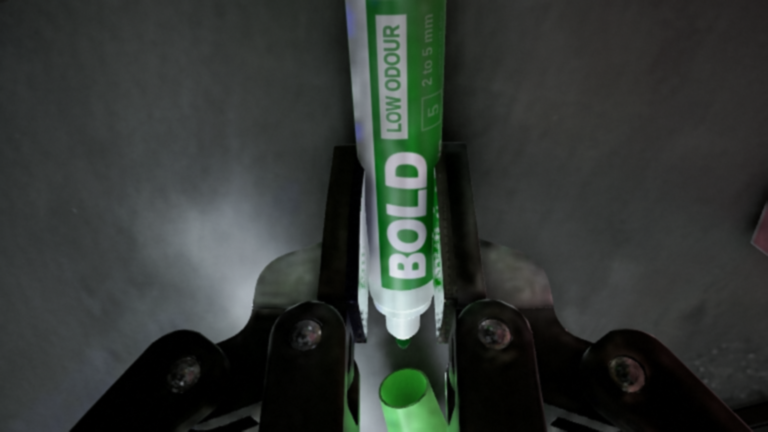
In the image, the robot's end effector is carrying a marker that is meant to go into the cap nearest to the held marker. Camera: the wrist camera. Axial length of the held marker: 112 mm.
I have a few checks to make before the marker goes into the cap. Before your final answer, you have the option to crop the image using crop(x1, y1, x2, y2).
crop(300, 232, 500, 432)
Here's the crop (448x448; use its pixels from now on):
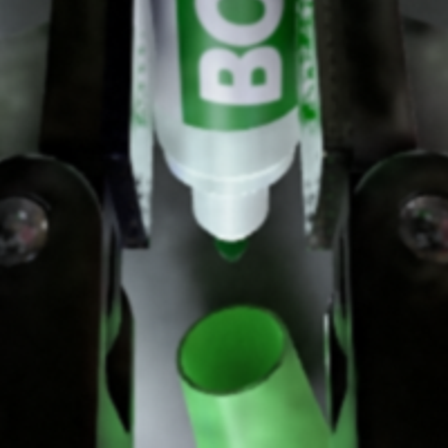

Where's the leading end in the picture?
[231, 257]

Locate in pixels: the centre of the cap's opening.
[231, 347]

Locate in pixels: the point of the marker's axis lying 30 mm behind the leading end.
[227, 76]

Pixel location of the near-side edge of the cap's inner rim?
[244, 387]

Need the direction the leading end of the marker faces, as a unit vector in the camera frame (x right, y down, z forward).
[0.04, 0.83, 0.56]

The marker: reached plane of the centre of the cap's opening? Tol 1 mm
no

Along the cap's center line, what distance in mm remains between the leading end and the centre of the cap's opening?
12.3 mm

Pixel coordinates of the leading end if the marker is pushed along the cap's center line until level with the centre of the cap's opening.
[253, 326]

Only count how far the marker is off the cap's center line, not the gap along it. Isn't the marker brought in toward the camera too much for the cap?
No

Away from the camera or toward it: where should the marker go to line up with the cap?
Toward it

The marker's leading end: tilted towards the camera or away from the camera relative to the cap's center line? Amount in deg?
away, 10°

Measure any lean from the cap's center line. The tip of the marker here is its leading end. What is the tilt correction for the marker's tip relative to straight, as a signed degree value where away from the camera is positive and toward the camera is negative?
-10°

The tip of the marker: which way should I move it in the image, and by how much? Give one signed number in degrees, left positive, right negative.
-11°

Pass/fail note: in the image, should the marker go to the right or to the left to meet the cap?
To the left

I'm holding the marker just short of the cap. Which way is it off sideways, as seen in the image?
Right.
